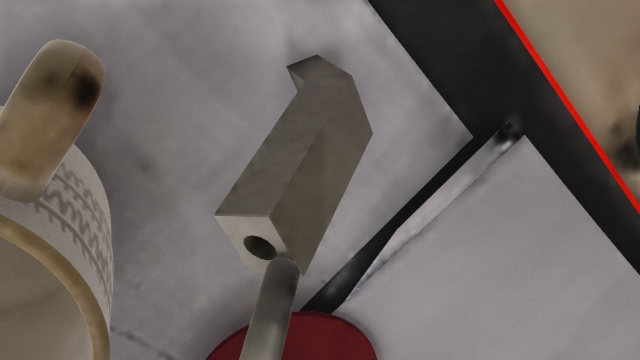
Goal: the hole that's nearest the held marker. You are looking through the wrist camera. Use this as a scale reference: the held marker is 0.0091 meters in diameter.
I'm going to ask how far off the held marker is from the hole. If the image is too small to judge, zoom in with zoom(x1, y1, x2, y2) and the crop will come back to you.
zoom(170, 180, 350, 360)
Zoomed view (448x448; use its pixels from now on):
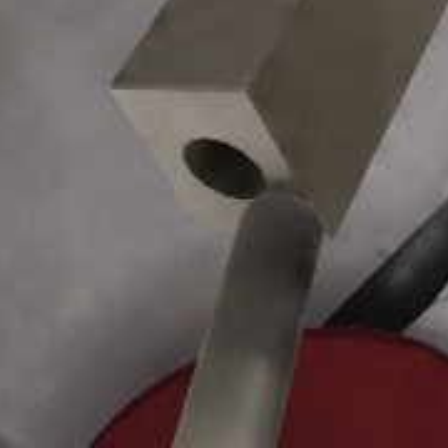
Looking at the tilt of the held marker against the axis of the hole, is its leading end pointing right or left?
left
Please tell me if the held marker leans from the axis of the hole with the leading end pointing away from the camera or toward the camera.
away
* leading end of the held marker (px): (283, 222)
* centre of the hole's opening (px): (224, 169)
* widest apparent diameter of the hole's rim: 92 px
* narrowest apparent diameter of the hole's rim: 48 px
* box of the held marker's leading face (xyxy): [242, 190, 325, 252]
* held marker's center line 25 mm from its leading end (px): (233, 414)
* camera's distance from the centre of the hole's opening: 14.9 cm
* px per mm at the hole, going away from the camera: 4.9
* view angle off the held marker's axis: 46°
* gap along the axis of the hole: 2.5 mm
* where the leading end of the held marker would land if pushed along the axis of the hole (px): (293, 203)
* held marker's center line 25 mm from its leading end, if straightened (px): (176, 428)
